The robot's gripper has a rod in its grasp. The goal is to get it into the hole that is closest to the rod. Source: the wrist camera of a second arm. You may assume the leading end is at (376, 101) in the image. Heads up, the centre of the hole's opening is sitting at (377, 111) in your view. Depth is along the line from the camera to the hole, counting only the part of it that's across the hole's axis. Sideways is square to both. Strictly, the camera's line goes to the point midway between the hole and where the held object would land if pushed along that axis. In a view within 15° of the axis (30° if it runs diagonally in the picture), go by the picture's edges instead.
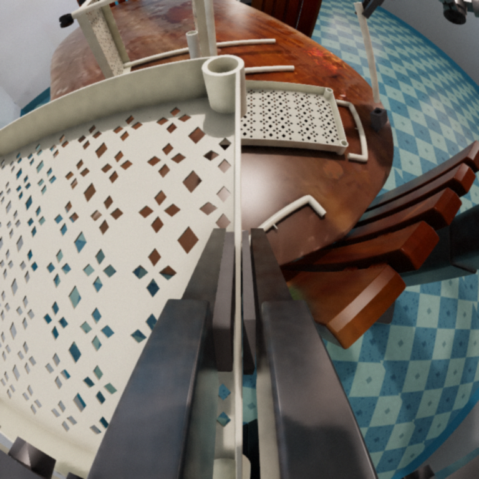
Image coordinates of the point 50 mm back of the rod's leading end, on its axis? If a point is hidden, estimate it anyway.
(374, 83)
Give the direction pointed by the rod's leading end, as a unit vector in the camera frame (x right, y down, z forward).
[0.44, 0.46, 0.77]
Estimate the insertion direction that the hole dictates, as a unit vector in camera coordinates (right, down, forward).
[0.46, 0.53, 0.71]
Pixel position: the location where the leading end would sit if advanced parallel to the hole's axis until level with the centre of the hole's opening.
(378, 112)
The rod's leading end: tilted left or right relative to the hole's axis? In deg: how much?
left, 4°
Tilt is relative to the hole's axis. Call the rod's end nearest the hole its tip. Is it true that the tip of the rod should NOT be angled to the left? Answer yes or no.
yes
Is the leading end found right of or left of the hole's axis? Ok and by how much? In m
Hard to tell from this view: probably between 0.0020 m left and 0.0090 m right. A closer look or another angle would help.
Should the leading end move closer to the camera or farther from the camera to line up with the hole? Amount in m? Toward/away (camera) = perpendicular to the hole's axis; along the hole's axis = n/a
Hard to tell from this view: somewhere between 0.0120 m closer and 0.0100 m farther. I'd look again from closer, or from another side.
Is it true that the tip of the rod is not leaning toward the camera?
Yes
